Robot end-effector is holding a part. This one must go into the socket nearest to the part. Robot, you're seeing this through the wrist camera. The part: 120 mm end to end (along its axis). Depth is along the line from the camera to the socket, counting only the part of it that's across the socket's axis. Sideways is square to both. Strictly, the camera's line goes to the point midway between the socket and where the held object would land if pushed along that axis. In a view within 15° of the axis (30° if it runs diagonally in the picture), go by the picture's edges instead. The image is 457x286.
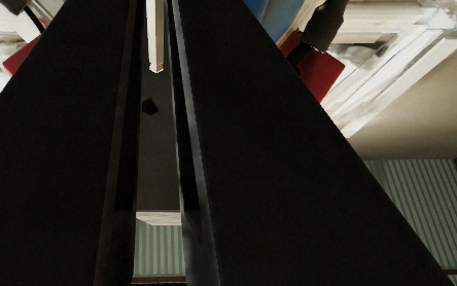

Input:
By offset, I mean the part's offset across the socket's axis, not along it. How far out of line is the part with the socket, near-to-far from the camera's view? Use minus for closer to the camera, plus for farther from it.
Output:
+6 mm
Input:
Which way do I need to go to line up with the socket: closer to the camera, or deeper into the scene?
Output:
Closer to the camera.
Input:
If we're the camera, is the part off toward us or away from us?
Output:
away from us
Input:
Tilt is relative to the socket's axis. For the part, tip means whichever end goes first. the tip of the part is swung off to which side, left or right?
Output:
left
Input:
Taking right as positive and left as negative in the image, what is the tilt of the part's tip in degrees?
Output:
-10°
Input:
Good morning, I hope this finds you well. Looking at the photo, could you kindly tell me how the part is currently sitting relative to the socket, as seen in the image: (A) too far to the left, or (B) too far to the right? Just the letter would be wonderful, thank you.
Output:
B
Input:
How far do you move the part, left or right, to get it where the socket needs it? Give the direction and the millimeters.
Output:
9 mm left
